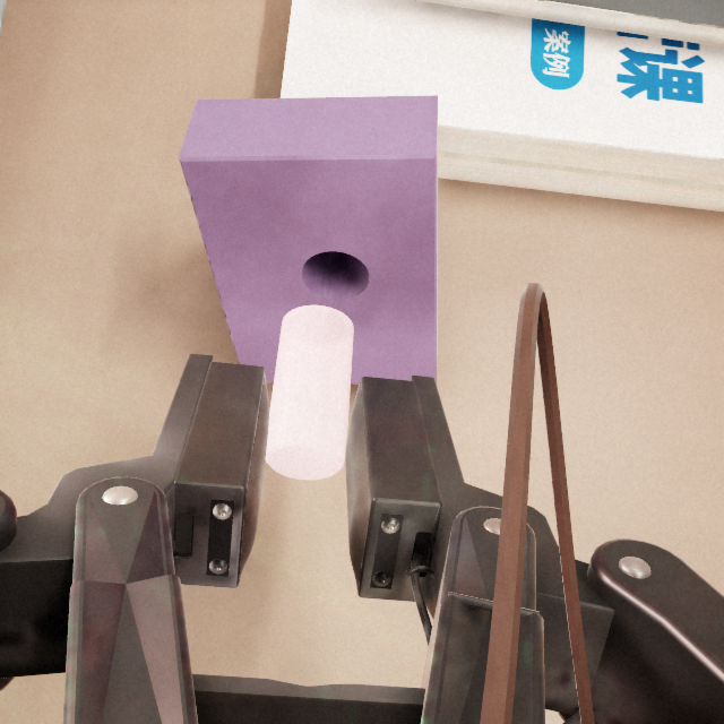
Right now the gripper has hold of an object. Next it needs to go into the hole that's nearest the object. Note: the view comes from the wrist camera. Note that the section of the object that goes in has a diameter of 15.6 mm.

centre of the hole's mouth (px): (335, 276)
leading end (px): (317, 326)
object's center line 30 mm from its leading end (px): (305, 452)
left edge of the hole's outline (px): (301, 271)
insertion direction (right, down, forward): [0.07, -0.78, 0.62]
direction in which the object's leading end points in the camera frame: [0.05, -0.84, 0.55]
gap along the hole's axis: 24.7 mm
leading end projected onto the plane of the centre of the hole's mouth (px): (328, 246)
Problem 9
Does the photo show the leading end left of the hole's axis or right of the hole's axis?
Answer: left
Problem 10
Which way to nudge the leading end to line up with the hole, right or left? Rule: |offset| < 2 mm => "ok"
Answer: right
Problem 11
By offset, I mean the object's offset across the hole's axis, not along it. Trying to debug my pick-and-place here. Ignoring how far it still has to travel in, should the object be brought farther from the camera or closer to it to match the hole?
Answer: Farther
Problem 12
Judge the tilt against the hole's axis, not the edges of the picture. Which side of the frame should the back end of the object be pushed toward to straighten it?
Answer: Left
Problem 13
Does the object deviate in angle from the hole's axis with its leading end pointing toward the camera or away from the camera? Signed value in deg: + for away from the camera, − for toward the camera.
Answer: -5
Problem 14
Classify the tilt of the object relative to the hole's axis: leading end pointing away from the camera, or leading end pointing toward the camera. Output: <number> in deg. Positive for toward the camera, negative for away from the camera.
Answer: 5
